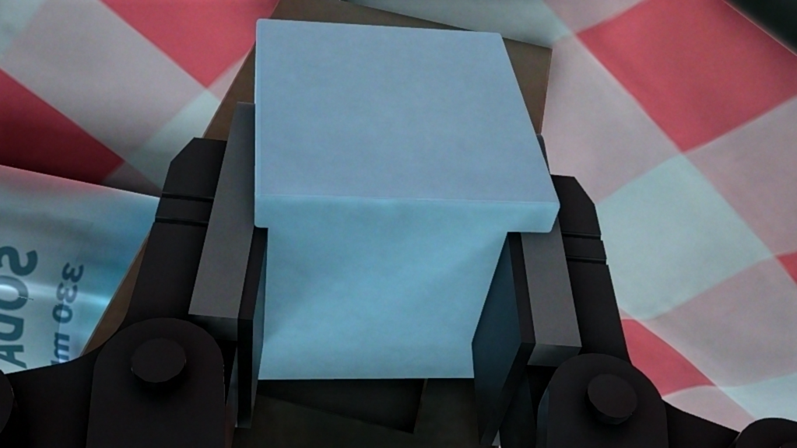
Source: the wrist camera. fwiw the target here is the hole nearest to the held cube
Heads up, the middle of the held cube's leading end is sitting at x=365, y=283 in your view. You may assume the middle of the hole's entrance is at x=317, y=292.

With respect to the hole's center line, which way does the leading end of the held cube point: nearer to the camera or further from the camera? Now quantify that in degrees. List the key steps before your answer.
If it were straight, the held cube would be seen about 39° from end-on
It's seen about 41° from end-on
Its rear end leans 41 - 39 = 2° further from the camera, so its leading end points nearer to the camera
Final answer: 2° nearer
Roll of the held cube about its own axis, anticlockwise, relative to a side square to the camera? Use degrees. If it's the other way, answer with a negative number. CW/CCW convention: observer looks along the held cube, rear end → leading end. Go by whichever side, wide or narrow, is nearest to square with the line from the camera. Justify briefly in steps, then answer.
Across its leading end, its midline runs from x=251, y=283 to x=474, y=284
Square to the camera, that would run from x=254, y=265 to x=476, y=302
So it's rolled about 12° anticlockwise
Final answer: 12
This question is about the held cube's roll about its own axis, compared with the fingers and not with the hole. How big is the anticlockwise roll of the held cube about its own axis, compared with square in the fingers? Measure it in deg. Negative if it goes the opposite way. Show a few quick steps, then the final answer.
Across its leading end, its midline runs from x=251, y=283 to x=474, y=284
Square in the fingers, that would run from x=252, y=273 to x=476, y=293
So it's rolled about 6° anticlockwise
Final answer: 6
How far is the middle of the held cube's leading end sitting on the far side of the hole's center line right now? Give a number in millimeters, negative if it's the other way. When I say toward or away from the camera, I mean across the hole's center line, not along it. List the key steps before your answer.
Leading end at x=365, y=283, hole at x=317, y=292
Gap along the axis ≈ 1.8 mm
Pushed straight in, it lands at x=364, y=290
Its miss has a component of 6.9 px further from the camera
Scale that way ≈ 5.05 px/mm
Offset = 6.9 / 5.05 = 1.4 mm
Final answer: 1.4
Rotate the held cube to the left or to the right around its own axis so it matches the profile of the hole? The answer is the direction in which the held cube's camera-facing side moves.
Left
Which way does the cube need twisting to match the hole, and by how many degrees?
Clockwise, 18°
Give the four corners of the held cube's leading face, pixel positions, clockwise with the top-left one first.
x=252, y=201, x=456, y=205, x=496, y=378, x=250, y=382
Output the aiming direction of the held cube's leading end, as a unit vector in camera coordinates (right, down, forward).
[-0.14, 0.70, 0.70]
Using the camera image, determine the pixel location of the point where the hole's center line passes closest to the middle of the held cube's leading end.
x=318, y=284
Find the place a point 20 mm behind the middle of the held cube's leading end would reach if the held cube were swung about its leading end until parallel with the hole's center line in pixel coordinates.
x=380, y=193
